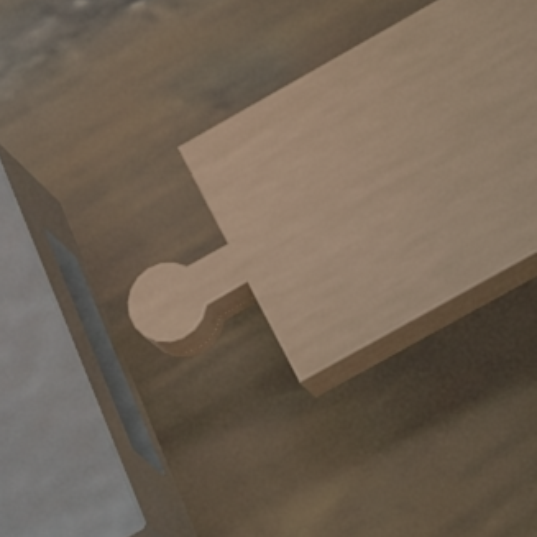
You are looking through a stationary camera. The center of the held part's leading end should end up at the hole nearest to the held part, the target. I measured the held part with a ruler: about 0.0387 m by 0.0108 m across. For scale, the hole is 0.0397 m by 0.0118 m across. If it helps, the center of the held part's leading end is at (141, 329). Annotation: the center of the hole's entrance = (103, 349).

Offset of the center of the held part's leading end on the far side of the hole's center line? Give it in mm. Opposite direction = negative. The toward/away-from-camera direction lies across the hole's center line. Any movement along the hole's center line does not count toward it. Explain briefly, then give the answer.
Leading end at (141, 329), hole at (103, 349)
Gap along the axis ≈ 7.0 mm
Pushed straight in, it lands at (99, 353)
Its miss has a component of 5.2 px closer to the camera
Scale that way ≈ 1.45 px/mm
Offset = 5.2 / 1.45 = 3.6 mm
Answer: -3.6
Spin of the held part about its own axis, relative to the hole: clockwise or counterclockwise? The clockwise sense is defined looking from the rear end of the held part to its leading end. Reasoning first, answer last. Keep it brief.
Across its leading end, its midline runs from (129, 306) to (153, 353)
Matched to the hole, that would run from (131, 308) to (151, 351)
So it's rolled about 13° counterclockwise
Answer: counterclockwise
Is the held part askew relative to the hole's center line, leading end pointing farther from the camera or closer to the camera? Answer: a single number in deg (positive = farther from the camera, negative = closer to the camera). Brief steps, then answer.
If it were straight, the held part would be seen about 79° from end-on
It's seen about 82° from end-on
Its rear end leans 82 - 79 = 3° farther from the camera, so its leading end points closer to the camera
Answer: -3
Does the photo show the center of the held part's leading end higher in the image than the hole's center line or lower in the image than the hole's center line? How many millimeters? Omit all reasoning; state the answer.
lower, 0.2 mm
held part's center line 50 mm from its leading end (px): (453, 155)
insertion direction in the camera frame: [-0.85, 0.49, 0.20]
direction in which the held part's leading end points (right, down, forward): [-0.86, 0.49, 0.14]
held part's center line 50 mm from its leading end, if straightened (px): (451, 155)
